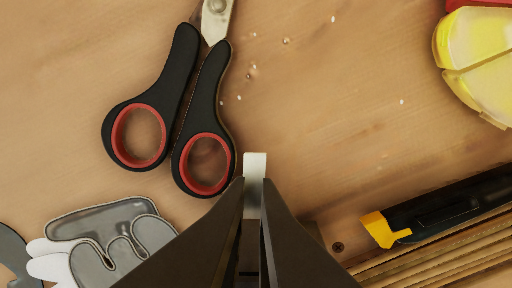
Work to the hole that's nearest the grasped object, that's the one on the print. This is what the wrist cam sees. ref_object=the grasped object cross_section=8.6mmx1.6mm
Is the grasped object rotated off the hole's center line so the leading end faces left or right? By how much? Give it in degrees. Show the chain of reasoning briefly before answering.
Leading end at (251,218)
20 mm back along its center line: (253,176)
If it were straight, that would be at (250,171)
The difference has a component of 2.6 px right
At about 2.6 px/mm, that's 2.6 / 2.6 = 1.0 mm
Its tail end leans asin(1.0 / 20) = 3° that way, so its leading end points left
Answer: left, 3°
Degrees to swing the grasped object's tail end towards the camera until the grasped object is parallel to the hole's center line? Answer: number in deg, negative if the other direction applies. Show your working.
If it were straight, the grasped object would be seen about 63° from end-on
It's seen about 50° from end-on
Its tail end leans 63 - 50 = 13° closer to the camera, so its leading end points farther from the camera
Answer: -13
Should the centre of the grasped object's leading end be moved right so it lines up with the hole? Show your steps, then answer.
Leading end at (251,218), hole at (250,273)
Gap along the axis ≈ 19.5 mm
Pushed straight in, it lands at (252,260)
Its miss has a component of 2.2 px right
Scale that way ≈ 2.46 px/mm
Offset = 2.2 / 2.46 = 0.9 mm
Answer: no
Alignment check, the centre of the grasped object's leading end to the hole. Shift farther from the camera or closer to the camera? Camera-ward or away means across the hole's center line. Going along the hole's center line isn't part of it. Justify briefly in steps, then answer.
Leading end at (251,218), hole at (250,273)
Gap along the axis ≈ 19.5 mm
Pushed straight in, it lands at (252,260)
Its miss has a component of 13.1 px farther from the camera
Scale that way ≈ 1.55 px/mm
Offset = 13.1 / 1.55 = 8.5 mm
Answer: closer
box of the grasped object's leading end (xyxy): [241, 216, 262, 219]
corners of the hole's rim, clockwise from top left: (238,271), (262,271), (262,275), (238,275)
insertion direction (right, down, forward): [0.01, 0.98, 0.22]
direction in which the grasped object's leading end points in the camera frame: [-0.04, 0.90, 0.43]
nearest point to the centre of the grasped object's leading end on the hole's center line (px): (249,228)
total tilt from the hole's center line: 13°
